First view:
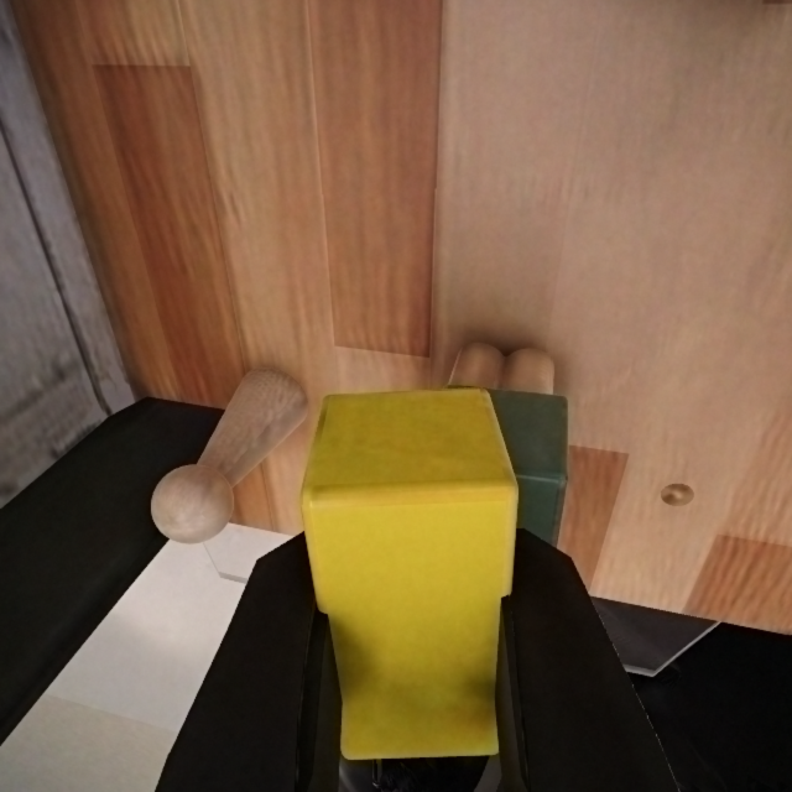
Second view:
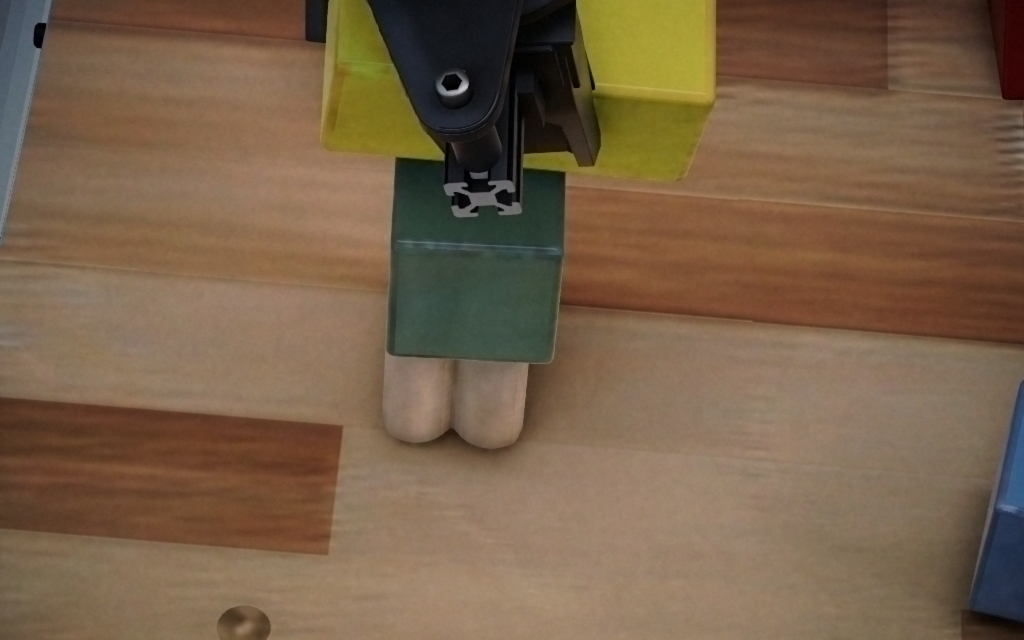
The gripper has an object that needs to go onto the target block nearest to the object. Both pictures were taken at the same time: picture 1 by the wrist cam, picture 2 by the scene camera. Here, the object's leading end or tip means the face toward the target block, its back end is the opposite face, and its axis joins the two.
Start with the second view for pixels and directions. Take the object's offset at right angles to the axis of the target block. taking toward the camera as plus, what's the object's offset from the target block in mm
-14.3 mm

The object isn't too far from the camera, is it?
Yes, it is.

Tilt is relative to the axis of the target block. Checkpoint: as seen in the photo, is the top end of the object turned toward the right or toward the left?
right

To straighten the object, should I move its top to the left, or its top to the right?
Top to the left

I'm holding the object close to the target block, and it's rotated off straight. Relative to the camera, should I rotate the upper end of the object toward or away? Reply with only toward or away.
away

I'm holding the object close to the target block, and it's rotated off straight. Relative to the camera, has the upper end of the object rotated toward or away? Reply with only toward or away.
toward

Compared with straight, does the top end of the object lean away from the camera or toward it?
toward

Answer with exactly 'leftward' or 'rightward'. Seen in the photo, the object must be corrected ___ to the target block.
leftward
